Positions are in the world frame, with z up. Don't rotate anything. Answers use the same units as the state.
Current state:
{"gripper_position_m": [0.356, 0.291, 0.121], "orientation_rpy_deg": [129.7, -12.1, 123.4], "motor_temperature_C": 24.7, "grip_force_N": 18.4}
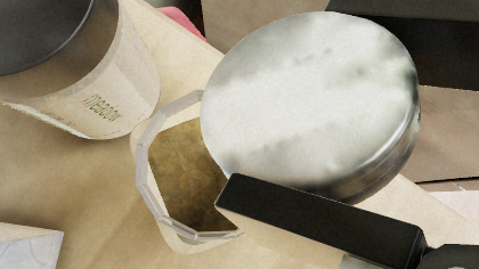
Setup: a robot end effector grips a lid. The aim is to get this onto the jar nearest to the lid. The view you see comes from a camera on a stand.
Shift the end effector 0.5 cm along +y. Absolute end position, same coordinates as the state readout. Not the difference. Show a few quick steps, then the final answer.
Now at [0.356, 0.291, 0.121]
Move by [0.000, 0.005, 0.000]
x: 0.356 + 0.000 = 0.356
y: 0.291 + 0.005 = 0.296
z: 0.121 + 0.000 = 0.121
Answer: [0.356, 0.296, 0.121]

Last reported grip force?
18.4 N
